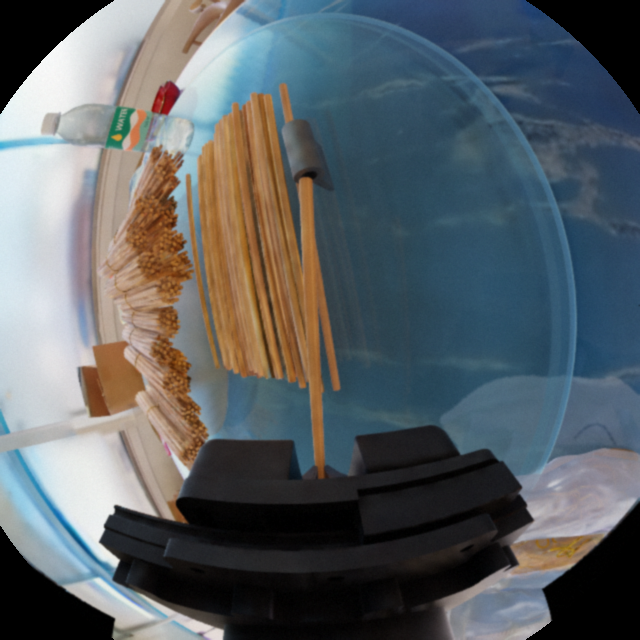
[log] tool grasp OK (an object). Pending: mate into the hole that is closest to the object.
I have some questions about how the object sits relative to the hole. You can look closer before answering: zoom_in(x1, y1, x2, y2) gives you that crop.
zoom_in(250, 130, 350, 230)
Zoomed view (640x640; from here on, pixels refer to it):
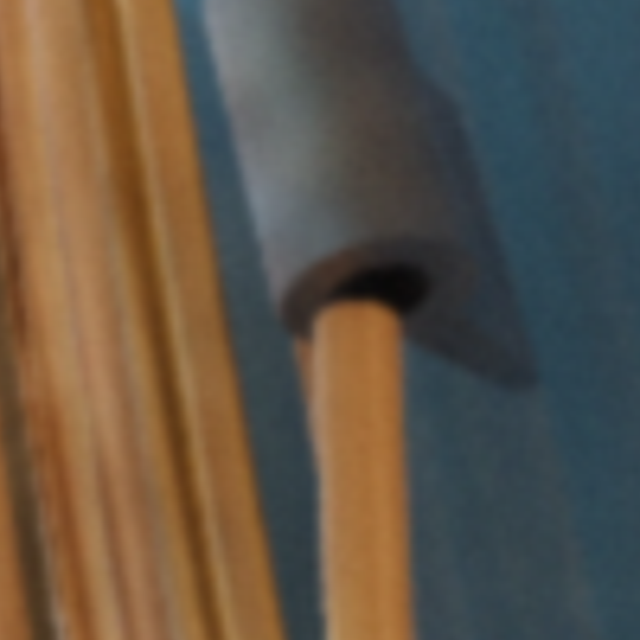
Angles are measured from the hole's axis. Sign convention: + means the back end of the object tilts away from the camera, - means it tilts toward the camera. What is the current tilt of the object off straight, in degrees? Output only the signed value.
+5
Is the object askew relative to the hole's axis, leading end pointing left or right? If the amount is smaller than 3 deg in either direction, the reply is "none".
right
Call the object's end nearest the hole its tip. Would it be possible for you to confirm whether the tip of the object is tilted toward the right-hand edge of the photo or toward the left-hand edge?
It is tilted toward the right-hand edge.
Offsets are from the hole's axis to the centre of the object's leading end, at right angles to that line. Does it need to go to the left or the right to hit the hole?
right
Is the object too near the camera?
Yes
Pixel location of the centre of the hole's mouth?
(379, 295)
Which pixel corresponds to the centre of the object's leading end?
(356, 317)
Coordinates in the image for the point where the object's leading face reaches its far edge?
(362, 334)
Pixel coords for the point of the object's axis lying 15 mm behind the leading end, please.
(362, 474)
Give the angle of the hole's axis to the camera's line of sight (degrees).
57 deg
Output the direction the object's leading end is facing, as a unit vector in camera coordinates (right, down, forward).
[-0.05, -1.00, -0.08]
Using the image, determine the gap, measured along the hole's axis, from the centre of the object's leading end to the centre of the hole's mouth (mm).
3 mm
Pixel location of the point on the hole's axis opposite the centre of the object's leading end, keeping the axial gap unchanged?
(388, 326)
